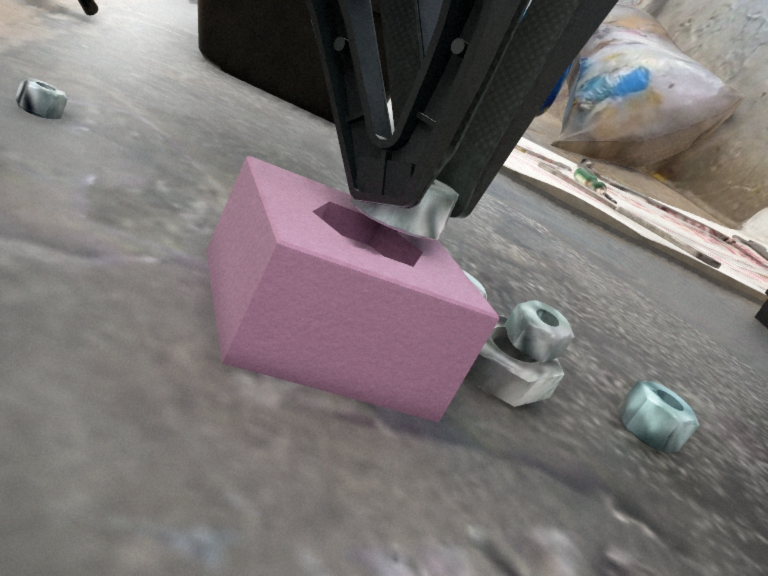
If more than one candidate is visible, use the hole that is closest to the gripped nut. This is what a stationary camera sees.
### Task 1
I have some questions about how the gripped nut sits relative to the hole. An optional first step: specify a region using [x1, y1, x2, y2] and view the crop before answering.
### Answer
[230, 110, 490, 370]
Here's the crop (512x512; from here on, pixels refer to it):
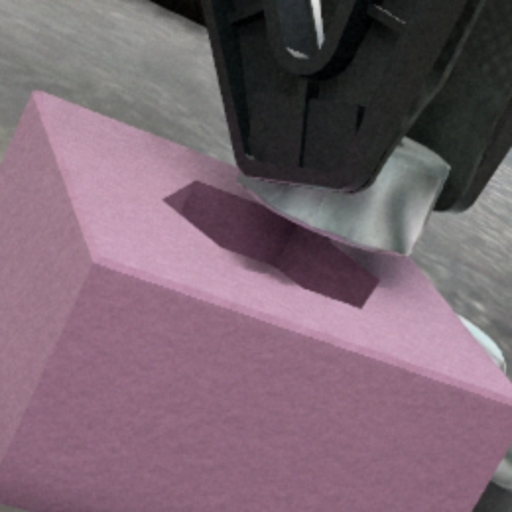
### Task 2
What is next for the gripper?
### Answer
Tilt the gripped nut's upper end 5 degrees right and 3 degrees towards the camera, pivoting on its bottom. Shift the gripped nut 3.7 mm left and 7.5 mm towards the camera. Then guide it straight in.
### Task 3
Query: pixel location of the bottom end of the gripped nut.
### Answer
[327, 218]
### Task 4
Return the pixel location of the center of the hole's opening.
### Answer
[275, 241]
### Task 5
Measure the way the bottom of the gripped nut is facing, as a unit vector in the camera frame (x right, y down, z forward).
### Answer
[-0.37, 0.89, 0.27]
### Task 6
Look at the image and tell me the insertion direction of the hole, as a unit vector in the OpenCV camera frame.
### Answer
[-0.44, 0.84, 0.32]
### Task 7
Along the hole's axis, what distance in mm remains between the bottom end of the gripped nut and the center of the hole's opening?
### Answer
2.7 mm
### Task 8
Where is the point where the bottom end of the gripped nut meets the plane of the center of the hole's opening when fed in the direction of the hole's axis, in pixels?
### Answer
[315, 241]
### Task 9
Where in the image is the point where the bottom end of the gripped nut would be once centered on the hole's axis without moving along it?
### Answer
[287, 217]
